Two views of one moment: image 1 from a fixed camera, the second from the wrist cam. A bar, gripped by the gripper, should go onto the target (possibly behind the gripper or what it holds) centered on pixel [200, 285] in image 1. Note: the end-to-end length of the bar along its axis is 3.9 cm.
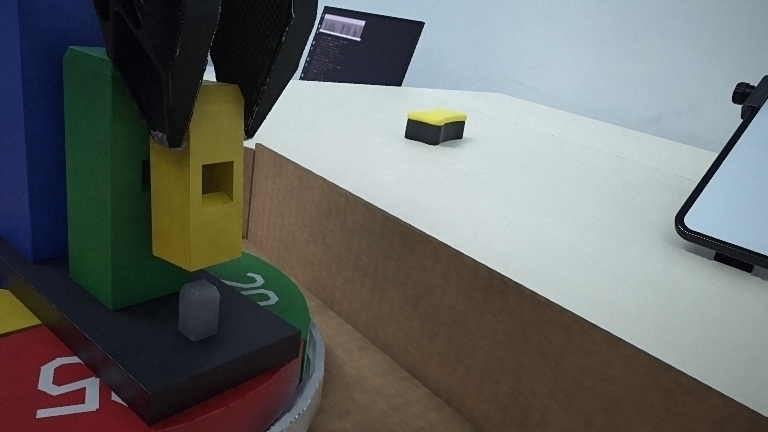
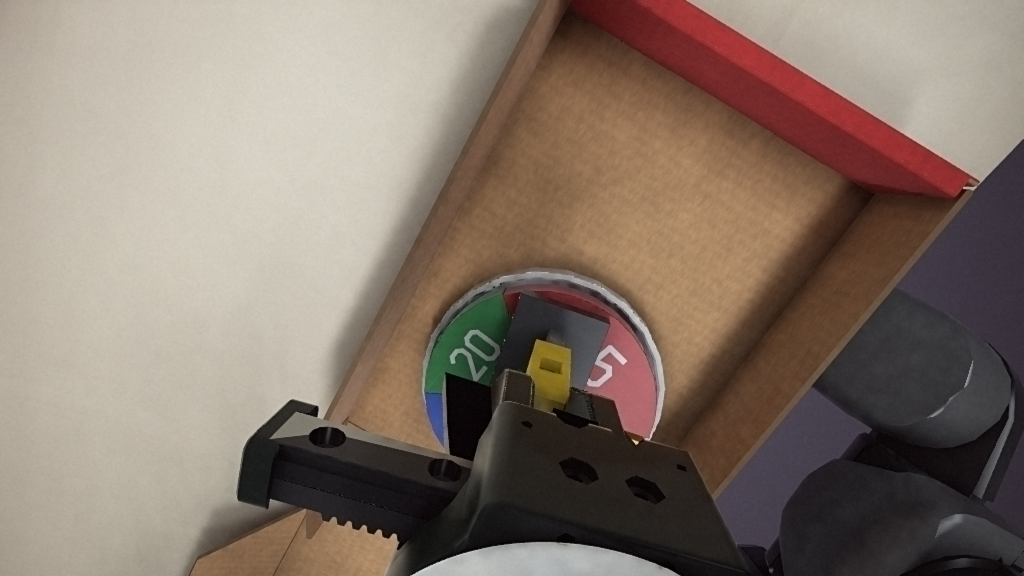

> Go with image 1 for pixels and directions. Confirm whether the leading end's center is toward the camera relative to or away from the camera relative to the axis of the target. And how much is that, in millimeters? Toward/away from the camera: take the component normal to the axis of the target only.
Away, 3 mm
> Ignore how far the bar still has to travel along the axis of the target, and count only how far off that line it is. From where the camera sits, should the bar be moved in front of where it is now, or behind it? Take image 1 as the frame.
in front
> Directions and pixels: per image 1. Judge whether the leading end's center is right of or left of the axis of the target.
Left
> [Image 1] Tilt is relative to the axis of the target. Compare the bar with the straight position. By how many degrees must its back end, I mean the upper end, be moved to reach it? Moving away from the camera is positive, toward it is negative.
-4°
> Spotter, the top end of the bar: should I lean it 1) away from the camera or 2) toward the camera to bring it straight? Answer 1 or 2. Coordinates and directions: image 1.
2
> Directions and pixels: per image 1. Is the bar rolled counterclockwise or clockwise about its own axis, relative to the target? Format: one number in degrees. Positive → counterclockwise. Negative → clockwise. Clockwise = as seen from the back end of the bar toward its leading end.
+3
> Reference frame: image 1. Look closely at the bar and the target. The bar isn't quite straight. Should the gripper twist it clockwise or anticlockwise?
clockwise
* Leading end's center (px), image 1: (197, 256)
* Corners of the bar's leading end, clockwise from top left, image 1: (151, 254), (204, 241), (242, 257), (190, 272)
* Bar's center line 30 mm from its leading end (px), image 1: (197, 124)
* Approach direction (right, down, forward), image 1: [-0.14, 0.94, 0.32]
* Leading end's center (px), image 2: (548, 359)
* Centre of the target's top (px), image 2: (554, 348)
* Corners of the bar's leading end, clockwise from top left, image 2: (536, 338), (571, 348), (560, 379), (527, 369)
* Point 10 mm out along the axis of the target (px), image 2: (553, 357)
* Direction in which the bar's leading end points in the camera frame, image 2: [0.13, -0.31, 0.94]
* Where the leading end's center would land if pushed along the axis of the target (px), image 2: (549, 353)
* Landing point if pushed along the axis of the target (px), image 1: (196, 278)
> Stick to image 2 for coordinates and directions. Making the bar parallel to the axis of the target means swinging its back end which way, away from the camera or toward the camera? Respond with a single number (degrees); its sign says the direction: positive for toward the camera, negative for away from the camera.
+4
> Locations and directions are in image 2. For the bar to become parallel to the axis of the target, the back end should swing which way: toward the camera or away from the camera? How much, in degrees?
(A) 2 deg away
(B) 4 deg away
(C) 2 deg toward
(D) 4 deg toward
D
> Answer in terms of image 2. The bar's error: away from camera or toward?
Away from the camera.
